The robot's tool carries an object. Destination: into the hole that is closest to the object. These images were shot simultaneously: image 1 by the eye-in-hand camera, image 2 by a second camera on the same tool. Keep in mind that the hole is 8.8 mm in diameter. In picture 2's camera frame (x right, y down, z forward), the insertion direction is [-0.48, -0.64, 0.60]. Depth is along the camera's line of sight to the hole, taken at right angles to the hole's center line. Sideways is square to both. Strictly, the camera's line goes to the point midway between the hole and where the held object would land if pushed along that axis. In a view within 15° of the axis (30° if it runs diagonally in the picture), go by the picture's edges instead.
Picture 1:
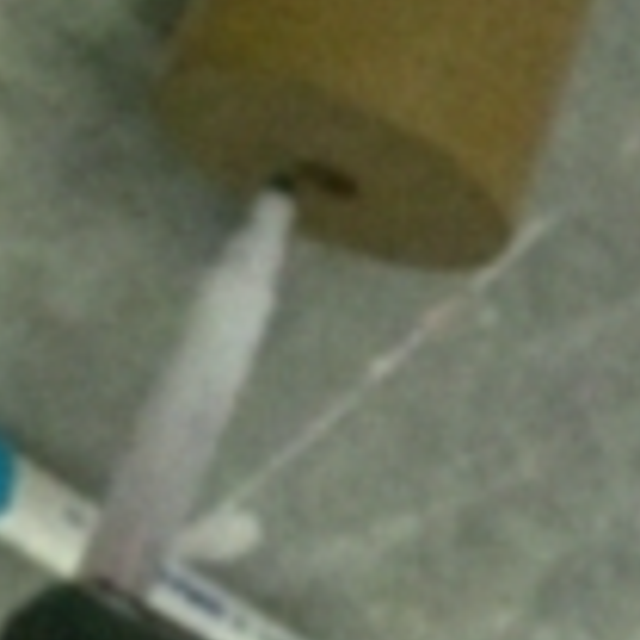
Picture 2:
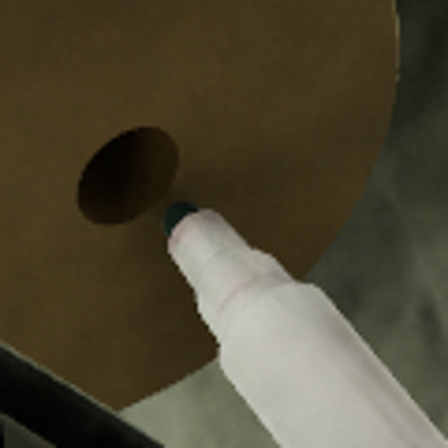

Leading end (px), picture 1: (287, 176)
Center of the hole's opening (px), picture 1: (326, 179)
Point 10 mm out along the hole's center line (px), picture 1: (295, 250)
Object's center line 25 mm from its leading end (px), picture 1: (211, 354)
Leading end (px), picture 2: (174, 208)
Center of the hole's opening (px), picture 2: (127, 176)
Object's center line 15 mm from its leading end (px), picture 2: (268, 327)
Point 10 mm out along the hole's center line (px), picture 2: (196, 254)
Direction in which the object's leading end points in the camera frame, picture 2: [-0.43, -0.65, 0.62]
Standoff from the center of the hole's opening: 0 mm
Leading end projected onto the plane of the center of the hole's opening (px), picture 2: (170, 205)
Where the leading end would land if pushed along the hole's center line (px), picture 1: (288, 173)

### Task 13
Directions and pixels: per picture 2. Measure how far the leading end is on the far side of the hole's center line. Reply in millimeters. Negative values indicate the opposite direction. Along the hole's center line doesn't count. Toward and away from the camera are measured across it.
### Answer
6

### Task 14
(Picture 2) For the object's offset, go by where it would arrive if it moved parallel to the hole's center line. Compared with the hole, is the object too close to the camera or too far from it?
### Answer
Too far

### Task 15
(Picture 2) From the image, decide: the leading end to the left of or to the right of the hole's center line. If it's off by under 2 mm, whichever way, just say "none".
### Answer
none

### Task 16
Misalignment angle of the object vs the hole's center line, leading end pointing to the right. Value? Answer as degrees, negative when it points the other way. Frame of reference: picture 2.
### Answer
2

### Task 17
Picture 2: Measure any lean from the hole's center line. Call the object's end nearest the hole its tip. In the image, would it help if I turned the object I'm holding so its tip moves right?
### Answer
No

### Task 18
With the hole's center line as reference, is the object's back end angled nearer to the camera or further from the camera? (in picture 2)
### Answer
Nearer

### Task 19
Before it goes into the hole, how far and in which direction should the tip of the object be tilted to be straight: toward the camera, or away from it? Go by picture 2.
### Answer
2° toward the camera
